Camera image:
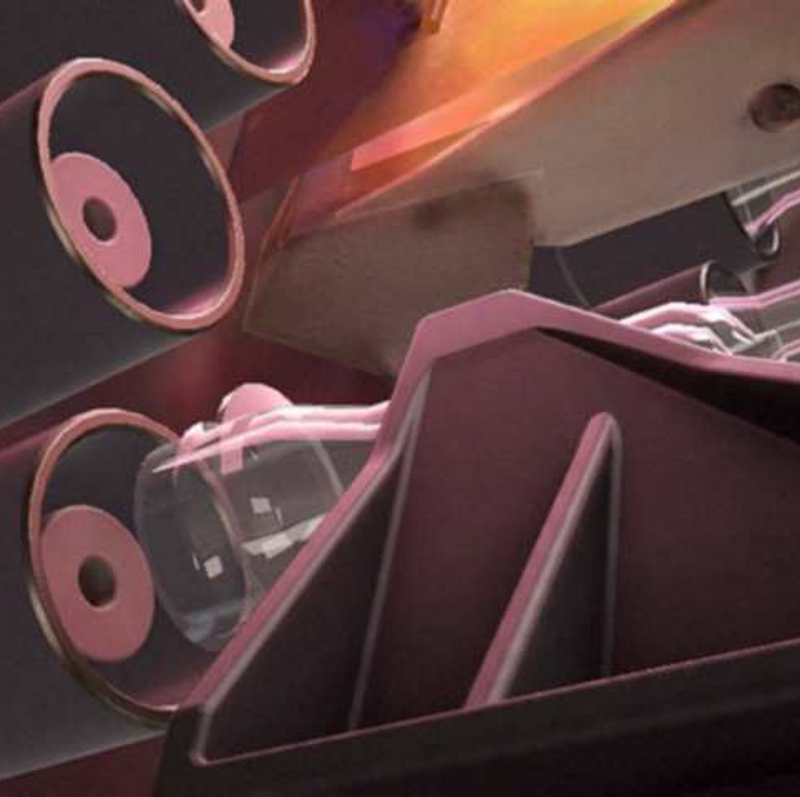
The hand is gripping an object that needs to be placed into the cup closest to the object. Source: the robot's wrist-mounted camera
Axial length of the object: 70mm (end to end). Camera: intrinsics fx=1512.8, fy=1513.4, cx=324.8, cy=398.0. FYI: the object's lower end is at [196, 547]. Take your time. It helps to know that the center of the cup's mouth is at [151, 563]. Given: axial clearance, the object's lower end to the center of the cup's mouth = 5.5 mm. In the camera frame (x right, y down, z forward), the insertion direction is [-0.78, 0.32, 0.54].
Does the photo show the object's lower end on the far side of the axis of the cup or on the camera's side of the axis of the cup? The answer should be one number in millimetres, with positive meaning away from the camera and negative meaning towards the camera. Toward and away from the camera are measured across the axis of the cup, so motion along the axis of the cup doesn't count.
2.0
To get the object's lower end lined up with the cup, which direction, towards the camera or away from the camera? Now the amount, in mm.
2.0 mm towards
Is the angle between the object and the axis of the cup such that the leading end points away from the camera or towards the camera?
Towards
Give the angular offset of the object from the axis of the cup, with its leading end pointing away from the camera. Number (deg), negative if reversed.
-10
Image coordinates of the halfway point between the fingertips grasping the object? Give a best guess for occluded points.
[505, 362]
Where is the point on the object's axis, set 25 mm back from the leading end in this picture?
[383, 482]
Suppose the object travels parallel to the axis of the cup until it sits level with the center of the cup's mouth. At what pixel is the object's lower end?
[162, 560]
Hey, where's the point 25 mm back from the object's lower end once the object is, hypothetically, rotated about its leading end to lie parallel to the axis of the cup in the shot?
[365, 486]
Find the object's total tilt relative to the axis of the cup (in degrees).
10
